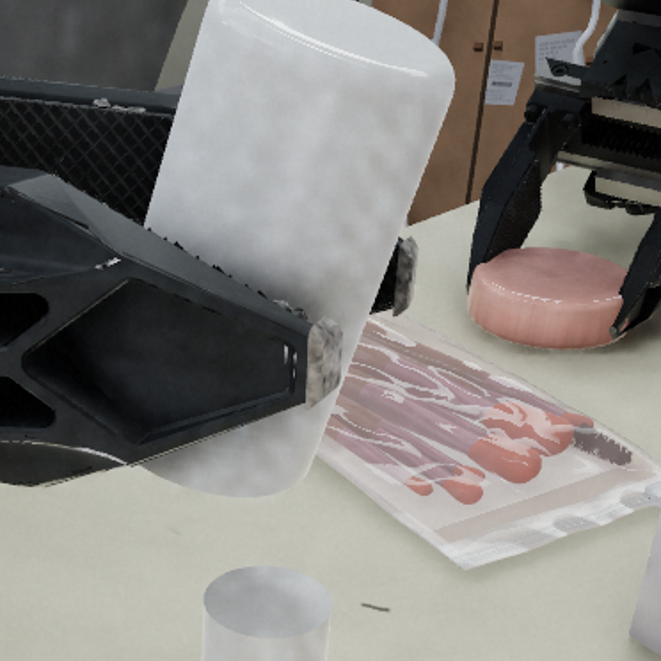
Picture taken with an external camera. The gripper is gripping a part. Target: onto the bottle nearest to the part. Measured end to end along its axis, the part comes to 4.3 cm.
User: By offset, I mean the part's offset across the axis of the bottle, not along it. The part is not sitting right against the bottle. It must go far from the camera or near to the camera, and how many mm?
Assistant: Near to the camera, by 4 mm.

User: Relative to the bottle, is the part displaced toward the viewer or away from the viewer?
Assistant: Away from the viewer

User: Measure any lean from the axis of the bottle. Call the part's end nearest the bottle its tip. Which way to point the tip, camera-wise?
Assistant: Toward the camera.

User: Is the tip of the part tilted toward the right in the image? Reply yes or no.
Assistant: no

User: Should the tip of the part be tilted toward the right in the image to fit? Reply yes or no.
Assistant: yes
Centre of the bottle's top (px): [268, 594]
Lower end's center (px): [202, 431]
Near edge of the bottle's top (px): [267, 632]
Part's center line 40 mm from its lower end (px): [329, 52]
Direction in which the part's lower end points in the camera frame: [-0.27, 0.73, 0.62]
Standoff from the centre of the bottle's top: 18 mm
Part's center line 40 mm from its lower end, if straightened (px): [214, 27]
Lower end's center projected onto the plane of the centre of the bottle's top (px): [198, 570]
